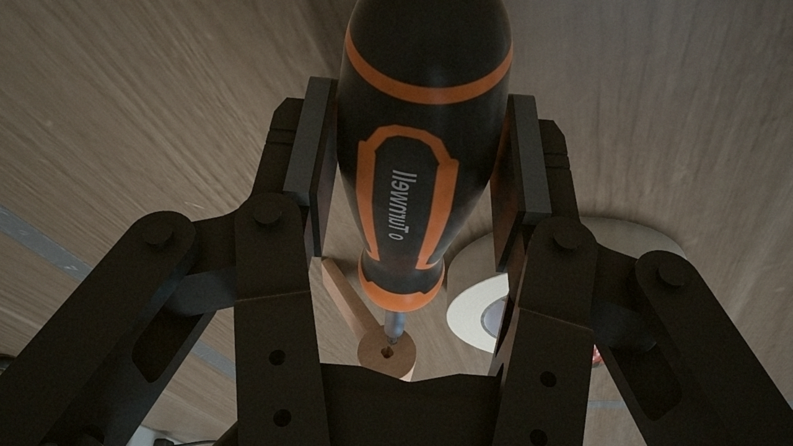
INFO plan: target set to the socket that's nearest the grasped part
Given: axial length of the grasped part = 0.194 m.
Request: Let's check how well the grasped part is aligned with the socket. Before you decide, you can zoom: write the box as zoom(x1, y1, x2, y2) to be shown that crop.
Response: zoom(340, 290, 440, 390)
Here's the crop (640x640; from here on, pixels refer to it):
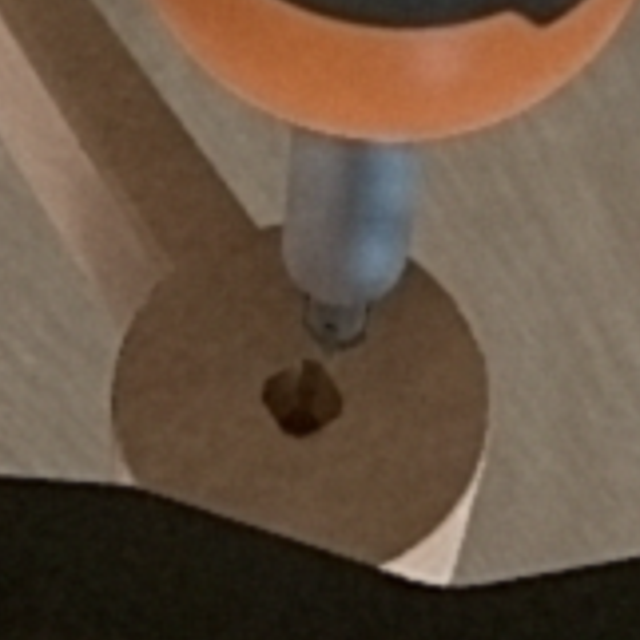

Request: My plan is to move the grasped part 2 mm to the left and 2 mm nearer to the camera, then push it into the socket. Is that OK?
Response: Yes. It's already straight, so go ahead.
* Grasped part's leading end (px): (332, 346)
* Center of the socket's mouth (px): (302, 398)
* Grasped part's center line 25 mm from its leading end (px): (349, 217)
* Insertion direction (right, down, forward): [-0.06, 0.53, 0.85]
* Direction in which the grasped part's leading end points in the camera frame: [-0.05, 0.52, 0.86]
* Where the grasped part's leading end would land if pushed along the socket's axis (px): (327, 379)
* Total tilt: 1 degree
